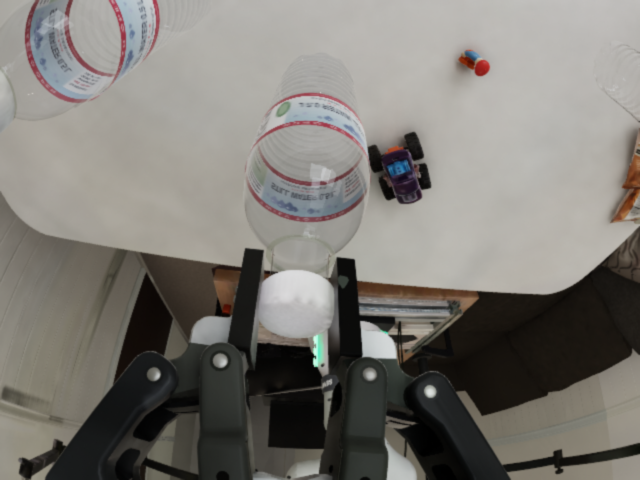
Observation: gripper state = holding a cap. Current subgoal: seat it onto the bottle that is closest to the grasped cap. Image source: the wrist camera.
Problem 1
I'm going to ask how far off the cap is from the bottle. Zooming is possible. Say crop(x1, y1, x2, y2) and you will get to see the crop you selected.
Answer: crop(230, 210, 370, 350)
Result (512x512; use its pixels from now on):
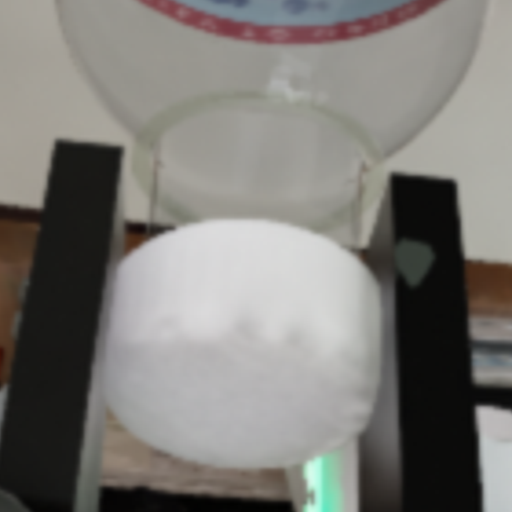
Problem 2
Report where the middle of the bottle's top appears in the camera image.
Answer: (252, 253)
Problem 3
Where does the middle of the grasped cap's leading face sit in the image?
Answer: (245, 309)
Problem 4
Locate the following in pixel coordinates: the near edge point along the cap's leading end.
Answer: (251, 216)
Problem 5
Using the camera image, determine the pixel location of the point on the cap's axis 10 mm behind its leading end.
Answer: (241, 390)
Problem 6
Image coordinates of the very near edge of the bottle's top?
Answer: (256, 193)
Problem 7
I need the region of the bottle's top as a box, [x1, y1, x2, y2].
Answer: [144, 193, 360, 305]
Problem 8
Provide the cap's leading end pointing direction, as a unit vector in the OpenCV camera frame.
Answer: [-0.01, -0.67, 0.75]
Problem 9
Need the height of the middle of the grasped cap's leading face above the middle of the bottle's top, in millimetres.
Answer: 5.8 mm
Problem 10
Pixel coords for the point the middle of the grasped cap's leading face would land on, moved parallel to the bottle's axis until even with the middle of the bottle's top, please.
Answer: (248, 261)
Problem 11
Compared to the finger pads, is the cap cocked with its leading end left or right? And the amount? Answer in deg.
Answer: left, 0.1°
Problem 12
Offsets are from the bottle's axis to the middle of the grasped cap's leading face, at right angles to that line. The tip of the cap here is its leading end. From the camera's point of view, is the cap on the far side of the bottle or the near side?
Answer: The far side
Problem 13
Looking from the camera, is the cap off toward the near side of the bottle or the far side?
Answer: Far side
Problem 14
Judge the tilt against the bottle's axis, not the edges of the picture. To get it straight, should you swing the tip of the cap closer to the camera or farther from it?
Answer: closer
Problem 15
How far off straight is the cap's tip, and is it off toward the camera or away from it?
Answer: 9.9°, away from the camera
